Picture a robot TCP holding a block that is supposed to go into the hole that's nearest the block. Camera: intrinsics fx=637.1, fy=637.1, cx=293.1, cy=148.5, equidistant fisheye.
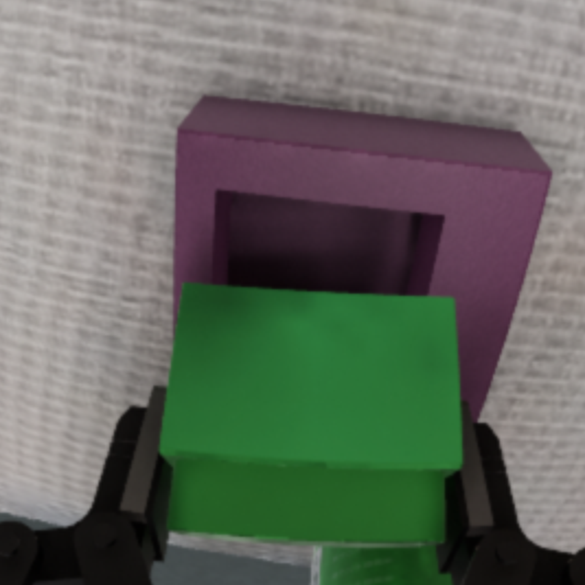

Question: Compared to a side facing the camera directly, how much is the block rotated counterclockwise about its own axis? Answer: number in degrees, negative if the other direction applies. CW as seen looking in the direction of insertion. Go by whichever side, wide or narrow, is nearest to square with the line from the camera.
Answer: -2

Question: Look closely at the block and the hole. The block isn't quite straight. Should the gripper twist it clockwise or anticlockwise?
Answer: clockwise

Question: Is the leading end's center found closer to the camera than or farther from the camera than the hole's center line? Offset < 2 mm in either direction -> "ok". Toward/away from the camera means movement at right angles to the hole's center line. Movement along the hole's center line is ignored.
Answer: ok

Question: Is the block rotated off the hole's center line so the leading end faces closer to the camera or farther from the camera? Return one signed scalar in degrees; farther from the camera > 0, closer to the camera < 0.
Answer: -32

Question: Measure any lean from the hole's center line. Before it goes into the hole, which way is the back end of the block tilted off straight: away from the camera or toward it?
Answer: The back end is tilted 32° away from the camera.

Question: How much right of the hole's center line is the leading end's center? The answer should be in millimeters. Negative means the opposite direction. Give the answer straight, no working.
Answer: -1

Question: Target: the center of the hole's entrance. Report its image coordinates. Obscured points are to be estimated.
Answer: [318, 296]

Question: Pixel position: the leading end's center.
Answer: [312, 338]

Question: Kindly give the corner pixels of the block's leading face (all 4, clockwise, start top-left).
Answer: [182, 282], [455, 297], [407, 375], [207, 364]

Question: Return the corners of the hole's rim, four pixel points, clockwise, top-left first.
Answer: [215, 189], [445, 215], [406, 384], [208, 361]

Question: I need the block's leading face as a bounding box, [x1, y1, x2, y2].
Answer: [182, 282, 455, 375]

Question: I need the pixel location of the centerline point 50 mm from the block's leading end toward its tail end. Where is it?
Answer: [303, 531]

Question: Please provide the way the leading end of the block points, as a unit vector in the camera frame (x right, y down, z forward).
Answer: [0.06, -0.79, 0.61]

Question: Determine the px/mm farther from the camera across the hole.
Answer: 2.9

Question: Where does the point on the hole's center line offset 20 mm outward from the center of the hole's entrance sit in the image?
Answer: [315, 337]

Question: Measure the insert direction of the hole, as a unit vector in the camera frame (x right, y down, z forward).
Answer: [0.08, -0.34, 0.94]

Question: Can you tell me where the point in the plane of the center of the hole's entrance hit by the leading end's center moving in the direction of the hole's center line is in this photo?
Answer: [316, 295]
